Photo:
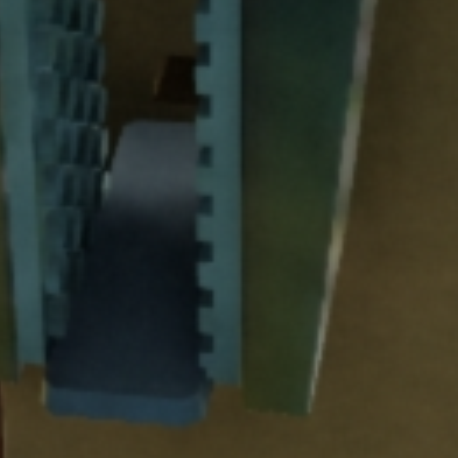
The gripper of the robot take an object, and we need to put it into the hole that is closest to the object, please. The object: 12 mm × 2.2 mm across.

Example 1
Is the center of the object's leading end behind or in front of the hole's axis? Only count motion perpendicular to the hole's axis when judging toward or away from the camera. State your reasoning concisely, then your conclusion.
Leading end at [196, 131], hole at [240, 85]
Gap along the axis ≈ 4.7 mm
Pushed straight in, it lands at [206, 102]
Its miss has a component of 26.0 px away from the viewer
Scale that way ≈ 10.19 px/mm
Offset = 26.0 / 10.19 = 2.6 mm
=> behind
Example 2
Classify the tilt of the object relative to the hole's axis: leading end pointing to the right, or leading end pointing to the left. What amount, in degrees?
2 deg left
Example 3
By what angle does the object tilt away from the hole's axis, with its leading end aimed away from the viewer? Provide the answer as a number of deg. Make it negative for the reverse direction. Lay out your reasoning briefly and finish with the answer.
If it were straight, the object would be seen about 33° from end-on
It's seen about 38° from end-on
Its tail end leans 38 - 33 = 5° away from the viewer, so its leading end points toward the viewer
=> -5
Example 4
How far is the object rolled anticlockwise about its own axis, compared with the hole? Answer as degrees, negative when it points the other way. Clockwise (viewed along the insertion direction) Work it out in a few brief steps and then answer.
Across its leading end, its midline runs from [124, 127] to [269, 135]
Matched to the hole, that would run from [124, 124] to [269, 137]
So it's rolled about 3° anticlockwise
=> +3
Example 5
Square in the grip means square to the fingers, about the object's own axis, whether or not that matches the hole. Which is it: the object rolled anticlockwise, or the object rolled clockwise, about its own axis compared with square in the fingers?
anticlockwise
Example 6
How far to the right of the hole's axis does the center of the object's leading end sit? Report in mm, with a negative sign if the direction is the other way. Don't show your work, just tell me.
-2.2
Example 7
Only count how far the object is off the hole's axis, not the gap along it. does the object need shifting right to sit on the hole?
yes
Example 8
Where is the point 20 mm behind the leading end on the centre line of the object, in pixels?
[152, 284]
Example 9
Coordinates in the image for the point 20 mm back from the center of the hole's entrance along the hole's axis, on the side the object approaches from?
[198, 215]
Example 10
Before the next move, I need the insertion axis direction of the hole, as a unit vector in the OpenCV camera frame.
[0.36, -0.48, 0.80]
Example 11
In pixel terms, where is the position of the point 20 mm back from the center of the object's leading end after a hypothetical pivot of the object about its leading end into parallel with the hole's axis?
[150, 265]
